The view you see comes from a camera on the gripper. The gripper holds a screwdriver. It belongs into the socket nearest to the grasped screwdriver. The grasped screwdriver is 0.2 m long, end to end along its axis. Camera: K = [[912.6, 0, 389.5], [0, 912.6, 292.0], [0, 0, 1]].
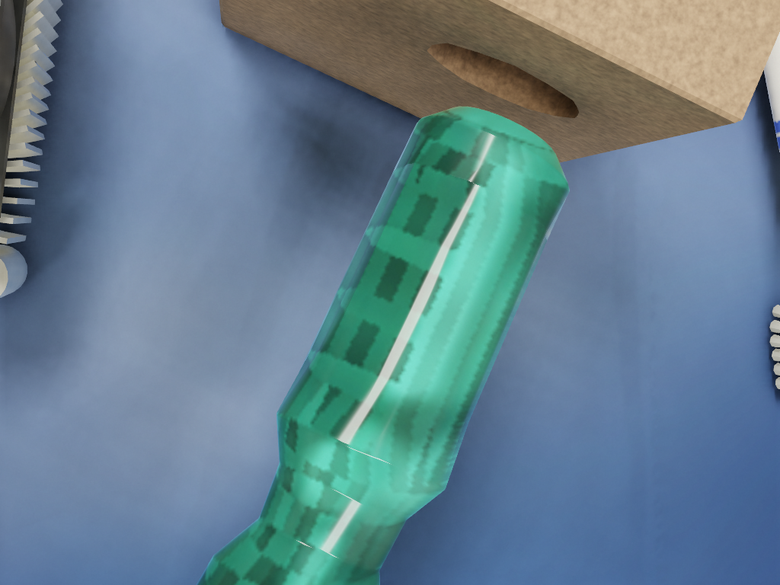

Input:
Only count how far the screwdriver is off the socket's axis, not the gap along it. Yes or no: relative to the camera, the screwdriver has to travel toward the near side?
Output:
No
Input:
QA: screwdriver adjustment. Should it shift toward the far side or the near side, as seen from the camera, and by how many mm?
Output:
Far side, 8.1 mm
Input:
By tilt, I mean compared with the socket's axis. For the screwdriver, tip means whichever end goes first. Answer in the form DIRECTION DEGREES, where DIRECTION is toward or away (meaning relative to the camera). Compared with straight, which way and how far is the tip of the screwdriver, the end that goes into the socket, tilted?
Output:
away 8
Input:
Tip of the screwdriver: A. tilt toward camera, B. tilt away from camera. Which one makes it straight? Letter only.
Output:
A
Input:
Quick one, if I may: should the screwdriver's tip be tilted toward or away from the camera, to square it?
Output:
Toward
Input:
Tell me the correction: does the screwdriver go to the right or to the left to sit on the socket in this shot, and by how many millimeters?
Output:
To the left, 2.9 millimeters
